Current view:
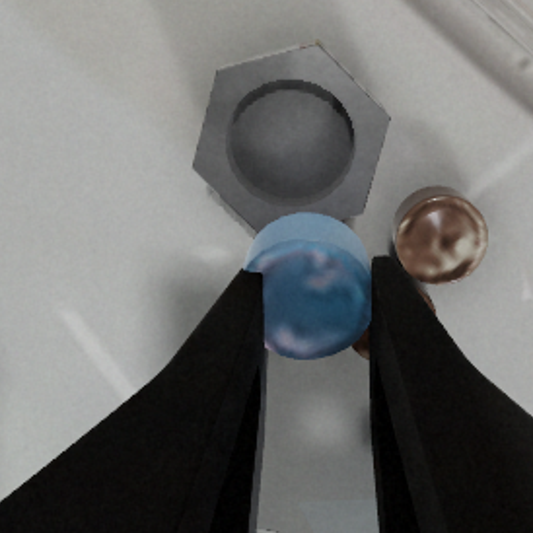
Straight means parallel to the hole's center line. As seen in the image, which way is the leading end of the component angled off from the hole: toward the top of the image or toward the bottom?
top
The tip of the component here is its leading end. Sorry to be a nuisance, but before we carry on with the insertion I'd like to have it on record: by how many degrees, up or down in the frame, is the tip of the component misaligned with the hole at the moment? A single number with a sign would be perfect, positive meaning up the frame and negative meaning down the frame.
+6.3°
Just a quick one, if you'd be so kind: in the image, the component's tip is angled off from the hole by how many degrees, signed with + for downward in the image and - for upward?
-6.3°
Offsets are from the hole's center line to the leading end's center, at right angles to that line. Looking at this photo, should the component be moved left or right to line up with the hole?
It should be moved left.
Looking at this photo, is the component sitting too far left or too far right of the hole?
It's sitting too far right.
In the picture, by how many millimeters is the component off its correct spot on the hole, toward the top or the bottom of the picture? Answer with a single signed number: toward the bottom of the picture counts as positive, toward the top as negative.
+16.0 mm
